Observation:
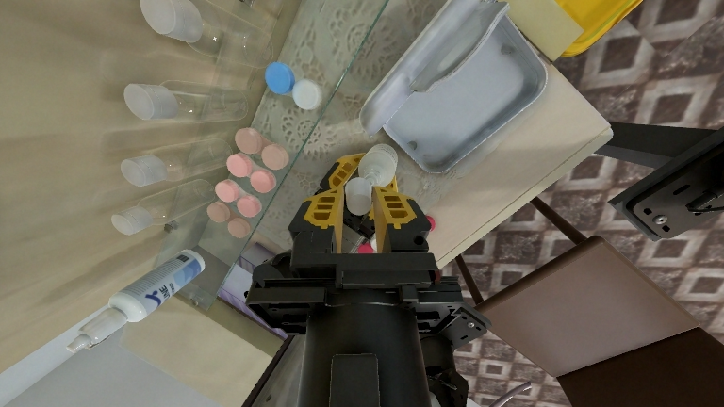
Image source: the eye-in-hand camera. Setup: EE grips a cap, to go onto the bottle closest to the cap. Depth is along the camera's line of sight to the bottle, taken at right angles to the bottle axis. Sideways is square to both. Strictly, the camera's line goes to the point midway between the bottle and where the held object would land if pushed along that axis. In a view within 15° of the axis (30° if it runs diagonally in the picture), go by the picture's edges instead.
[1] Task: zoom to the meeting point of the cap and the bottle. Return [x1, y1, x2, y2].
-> [320, 150, 420, 250]
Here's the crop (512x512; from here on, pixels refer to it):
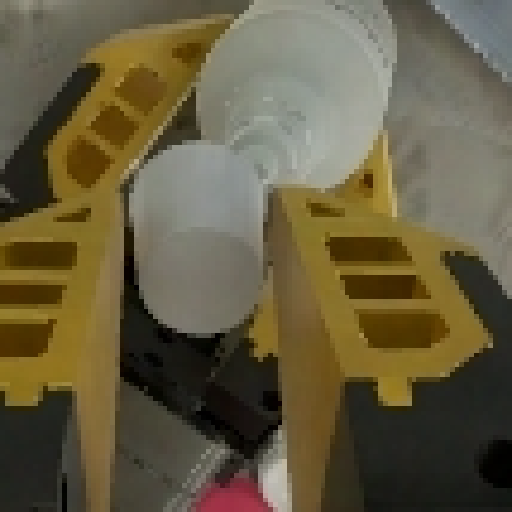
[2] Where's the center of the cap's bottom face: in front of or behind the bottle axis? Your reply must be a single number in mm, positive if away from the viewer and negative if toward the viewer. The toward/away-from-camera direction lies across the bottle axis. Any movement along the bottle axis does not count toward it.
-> 5.1
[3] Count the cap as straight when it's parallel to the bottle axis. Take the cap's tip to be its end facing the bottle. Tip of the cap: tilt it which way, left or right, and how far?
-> 12.9° to the right
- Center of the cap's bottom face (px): (197, 204)
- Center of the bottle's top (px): (253, 173)
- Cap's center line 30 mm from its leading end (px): (201, 283)
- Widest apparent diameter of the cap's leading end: 135 px
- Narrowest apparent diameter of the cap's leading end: 123 px
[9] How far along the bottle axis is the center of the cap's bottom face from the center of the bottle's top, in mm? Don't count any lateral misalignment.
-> Hard to tell from this far: probably 0 to 18 mm. A closer look would help.
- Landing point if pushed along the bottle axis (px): (211, 179)
